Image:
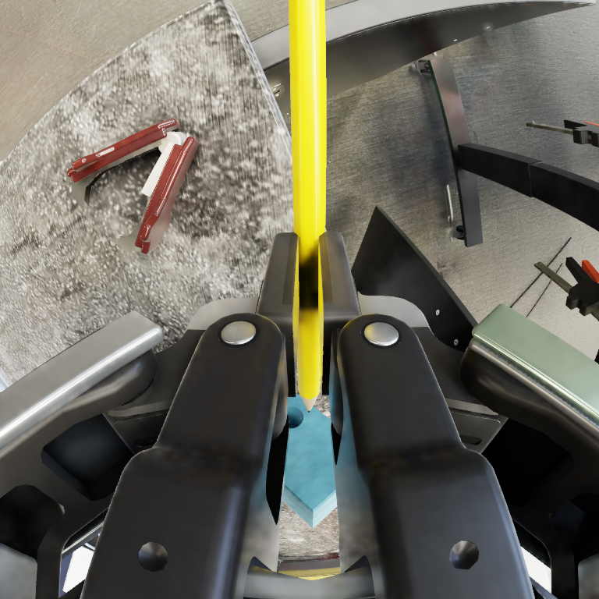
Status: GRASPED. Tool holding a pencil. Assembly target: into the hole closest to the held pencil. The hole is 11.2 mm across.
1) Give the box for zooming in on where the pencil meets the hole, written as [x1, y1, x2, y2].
[270, 350, 390, 470]
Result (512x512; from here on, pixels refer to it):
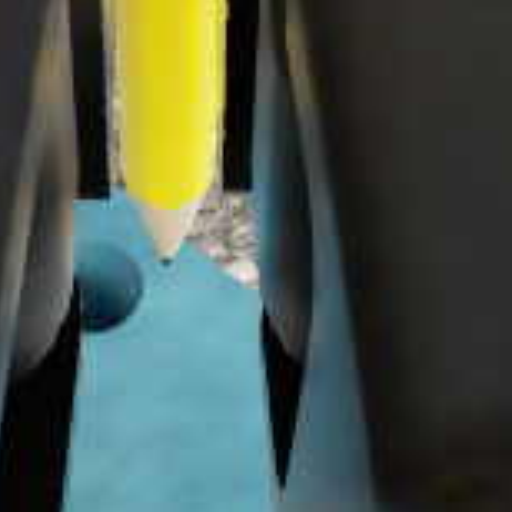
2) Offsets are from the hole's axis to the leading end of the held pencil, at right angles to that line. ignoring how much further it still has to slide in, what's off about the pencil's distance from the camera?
it's too far
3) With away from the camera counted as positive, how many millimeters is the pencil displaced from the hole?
1.7 mm
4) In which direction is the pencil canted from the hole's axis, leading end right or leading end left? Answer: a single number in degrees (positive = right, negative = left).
-1
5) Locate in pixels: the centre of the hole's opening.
[85, 286]
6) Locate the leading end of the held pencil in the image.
[167, 265]
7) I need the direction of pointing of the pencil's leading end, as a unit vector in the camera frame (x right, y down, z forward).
[0.02, 0.83, 0.55]
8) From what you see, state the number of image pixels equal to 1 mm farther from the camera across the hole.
8.4
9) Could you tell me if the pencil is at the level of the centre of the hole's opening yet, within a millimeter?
yes
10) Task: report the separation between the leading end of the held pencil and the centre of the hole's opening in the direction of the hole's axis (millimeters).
0.5 mm
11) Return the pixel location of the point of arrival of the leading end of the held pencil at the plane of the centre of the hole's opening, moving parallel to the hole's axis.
[167, 268]
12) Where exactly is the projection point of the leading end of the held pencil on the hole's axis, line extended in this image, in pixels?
[85, 283]
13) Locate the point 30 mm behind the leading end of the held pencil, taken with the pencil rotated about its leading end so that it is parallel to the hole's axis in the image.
[164, 39]
